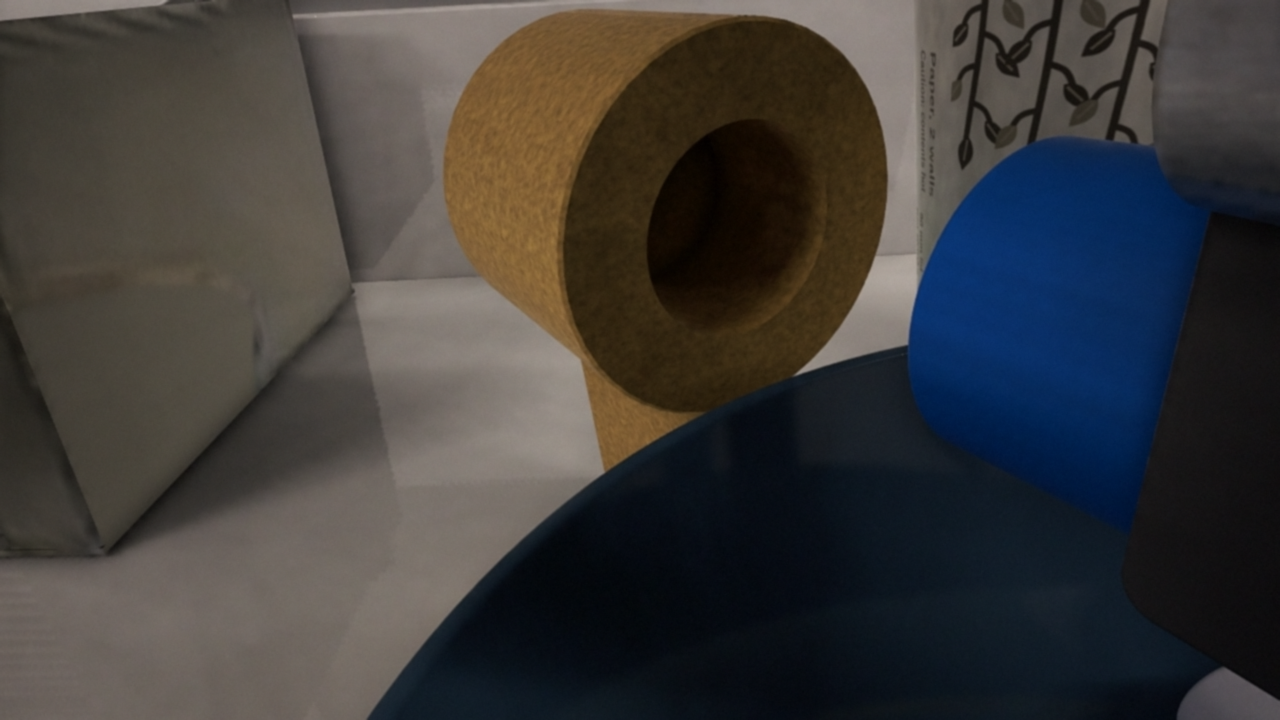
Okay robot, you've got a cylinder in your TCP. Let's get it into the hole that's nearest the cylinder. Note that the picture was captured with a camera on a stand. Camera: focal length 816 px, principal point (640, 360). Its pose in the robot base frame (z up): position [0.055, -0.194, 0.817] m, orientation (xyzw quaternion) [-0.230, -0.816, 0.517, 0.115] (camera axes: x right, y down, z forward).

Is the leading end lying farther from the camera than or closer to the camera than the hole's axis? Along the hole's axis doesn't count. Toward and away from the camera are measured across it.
closer
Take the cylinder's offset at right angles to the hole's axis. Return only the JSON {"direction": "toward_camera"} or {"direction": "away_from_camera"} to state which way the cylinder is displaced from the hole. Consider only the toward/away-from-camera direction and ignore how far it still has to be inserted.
{"direction": "toward_camera"}
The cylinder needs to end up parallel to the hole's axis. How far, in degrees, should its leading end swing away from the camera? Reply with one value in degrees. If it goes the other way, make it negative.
-1
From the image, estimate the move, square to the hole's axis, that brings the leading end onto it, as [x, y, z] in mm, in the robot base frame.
[-2.6, 0.0, -5.6]
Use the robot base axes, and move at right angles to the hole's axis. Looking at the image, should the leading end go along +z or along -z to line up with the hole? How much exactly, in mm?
-z, 6 mm
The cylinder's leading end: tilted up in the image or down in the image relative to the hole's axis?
down
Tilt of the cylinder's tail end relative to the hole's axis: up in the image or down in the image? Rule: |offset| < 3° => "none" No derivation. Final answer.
none
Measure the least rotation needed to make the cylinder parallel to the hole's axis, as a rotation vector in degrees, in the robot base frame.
[-2, 0, 0]
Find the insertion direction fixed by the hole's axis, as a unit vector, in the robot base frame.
[0.00, -1.00, 0.00]
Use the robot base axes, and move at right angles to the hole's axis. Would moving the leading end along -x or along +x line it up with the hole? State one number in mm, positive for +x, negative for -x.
-3
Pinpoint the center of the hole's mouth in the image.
(742, 232)
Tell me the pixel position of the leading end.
(1020, 299)
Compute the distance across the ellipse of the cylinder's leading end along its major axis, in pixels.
329 px
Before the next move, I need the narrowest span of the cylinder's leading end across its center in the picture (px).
188 px
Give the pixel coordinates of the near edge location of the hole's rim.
(655, 201)
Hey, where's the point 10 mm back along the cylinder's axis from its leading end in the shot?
(1124, 331)
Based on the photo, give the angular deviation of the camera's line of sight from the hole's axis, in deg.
40°
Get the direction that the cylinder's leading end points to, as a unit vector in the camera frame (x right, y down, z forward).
[-0.50, -0.33, 0.80]
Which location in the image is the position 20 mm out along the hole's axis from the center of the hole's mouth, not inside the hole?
(838, 271)
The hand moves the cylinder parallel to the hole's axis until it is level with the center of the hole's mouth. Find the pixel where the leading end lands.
(727, 197)
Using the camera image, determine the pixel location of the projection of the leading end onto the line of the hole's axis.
(1028, 346)
